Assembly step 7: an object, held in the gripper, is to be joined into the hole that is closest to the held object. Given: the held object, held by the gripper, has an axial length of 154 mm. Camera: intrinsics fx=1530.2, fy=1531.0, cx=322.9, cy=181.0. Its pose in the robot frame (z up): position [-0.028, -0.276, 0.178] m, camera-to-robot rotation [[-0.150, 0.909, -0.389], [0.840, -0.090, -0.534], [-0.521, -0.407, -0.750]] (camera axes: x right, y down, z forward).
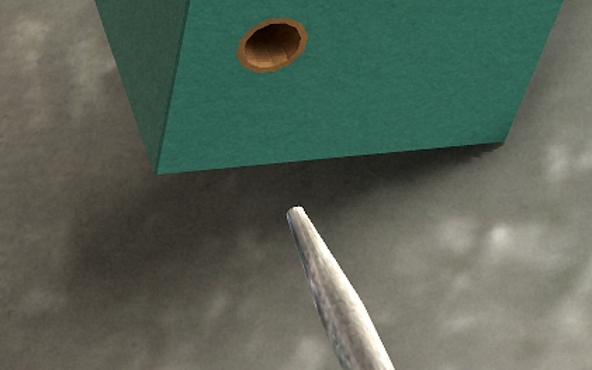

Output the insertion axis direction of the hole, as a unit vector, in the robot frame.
[-0.85, -0.53, 0.00]
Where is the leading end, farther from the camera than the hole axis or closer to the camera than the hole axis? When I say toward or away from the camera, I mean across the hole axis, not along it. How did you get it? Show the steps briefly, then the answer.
Leading end at (294, 211), hole at (272, 45)
Gap along the axis ≈ 27.0 mm
Pushed straight in, it lands at (228, 51)
Its miss has a component of 11.5 px closer to the camera
Scale that way ≈ 5.53 px/mm
Offset = 11.5 / 5.53 = 2.1 mm
Final answer: closer
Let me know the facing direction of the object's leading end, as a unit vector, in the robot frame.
[-0.84, -0.52, 0.14]
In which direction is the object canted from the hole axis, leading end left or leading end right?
left
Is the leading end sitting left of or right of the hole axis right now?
left
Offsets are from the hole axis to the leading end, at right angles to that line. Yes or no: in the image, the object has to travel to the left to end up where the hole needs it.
No
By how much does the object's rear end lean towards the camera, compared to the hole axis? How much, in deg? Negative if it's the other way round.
-8
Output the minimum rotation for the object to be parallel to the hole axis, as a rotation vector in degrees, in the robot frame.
[4, -7, 0]
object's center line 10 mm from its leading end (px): (328, 283)
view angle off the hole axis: 47 degrees
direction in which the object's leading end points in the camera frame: [-0.38, -0.78, 0.50]
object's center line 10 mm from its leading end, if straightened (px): (322, 279)
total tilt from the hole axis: 8 degrees
